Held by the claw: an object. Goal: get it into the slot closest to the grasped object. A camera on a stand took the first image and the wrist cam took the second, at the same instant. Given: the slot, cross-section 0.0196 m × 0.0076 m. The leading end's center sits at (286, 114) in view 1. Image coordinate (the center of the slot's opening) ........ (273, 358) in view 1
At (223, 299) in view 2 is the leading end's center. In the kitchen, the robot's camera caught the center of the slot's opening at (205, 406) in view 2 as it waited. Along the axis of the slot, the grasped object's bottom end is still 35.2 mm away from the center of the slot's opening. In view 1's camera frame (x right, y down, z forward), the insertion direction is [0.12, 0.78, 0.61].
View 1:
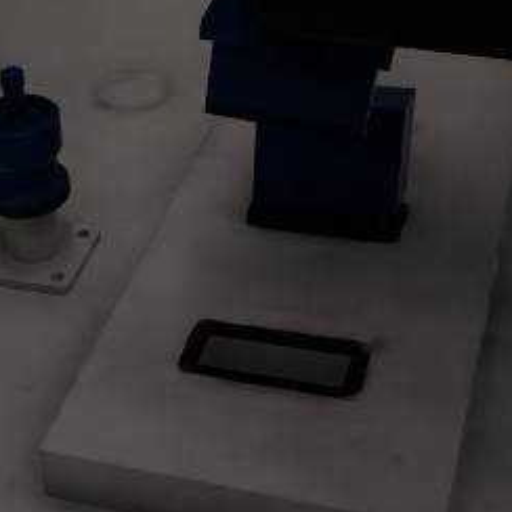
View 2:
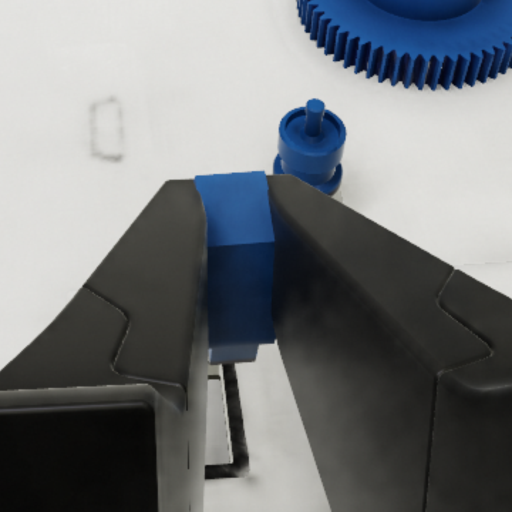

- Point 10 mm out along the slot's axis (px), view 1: (274, 298)
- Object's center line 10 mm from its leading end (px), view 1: (299, 36)
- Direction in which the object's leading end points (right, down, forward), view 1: [-0.01, 0.78, 0.63]
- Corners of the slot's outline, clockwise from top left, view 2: (179, 354), (221, 352), (234, 463), (188, 466)
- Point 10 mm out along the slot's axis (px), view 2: (205, 379)
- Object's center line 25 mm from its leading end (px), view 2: (234, 214)
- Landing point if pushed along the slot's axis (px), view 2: (221, 407)
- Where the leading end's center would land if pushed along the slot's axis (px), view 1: (281, 346)

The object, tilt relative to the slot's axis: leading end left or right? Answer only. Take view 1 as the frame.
Left

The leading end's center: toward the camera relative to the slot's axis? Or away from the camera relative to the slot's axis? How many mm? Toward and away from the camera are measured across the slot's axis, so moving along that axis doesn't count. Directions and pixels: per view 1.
Away, 2.5 mm

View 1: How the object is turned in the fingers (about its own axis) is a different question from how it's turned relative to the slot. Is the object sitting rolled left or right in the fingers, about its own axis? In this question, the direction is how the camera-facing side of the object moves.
Right

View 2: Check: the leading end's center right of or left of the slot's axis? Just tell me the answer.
Right

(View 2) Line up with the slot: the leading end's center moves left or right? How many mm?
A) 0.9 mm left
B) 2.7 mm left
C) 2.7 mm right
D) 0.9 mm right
B
